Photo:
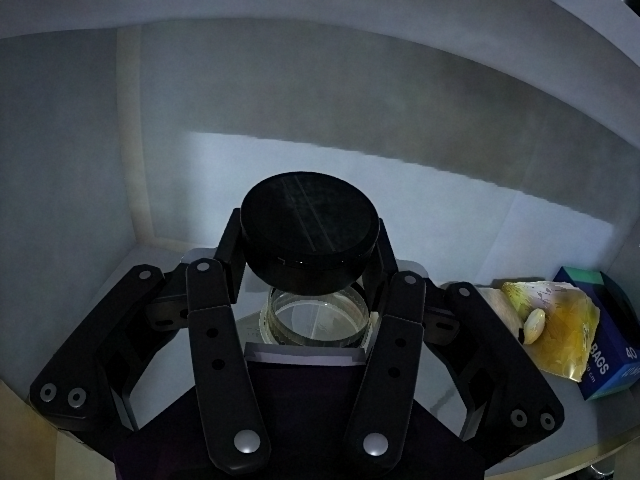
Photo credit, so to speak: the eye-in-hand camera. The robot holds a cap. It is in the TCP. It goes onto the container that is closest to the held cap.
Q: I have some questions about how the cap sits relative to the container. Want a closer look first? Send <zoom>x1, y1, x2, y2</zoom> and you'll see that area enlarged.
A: <zoom>190, 180, 410, 400</zoom>
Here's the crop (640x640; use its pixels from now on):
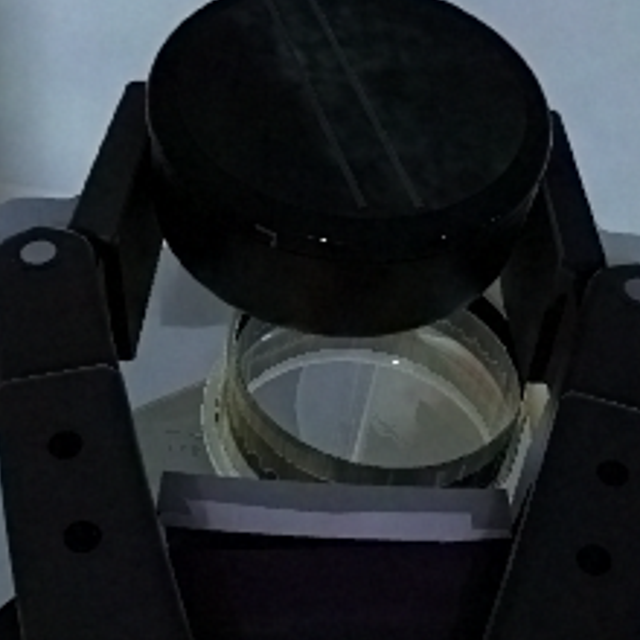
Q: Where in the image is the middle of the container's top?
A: [383, 349]
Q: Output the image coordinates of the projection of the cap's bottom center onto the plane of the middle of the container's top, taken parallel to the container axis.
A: [321, 297]
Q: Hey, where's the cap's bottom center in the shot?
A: [338, 184]
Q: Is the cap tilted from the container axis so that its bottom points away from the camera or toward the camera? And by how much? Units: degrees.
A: Away, 11°
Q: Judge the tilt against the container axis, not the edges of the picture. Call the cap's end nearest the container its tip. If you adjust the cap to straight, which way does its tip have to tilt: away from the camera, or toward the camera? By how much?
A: Toward the camera, 11 degrees
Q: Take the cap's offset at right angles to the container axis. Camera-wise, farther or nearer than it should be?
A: Farther
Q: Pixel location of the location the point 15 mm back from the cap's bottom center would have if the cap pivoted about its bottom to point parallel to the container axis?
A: [351, 96]
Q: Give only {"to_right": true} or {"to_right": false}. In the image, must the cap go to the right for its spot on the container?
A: {"to_right": true}
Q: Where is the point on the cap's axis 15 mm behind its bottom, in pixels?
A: [349, 108]
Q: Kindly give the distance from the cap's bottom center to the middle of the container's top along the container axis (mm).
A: 22.7 mm
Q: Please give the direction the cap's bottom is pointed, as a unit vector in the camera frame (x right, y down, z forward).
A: [-0.14, 0.69, 0.71]
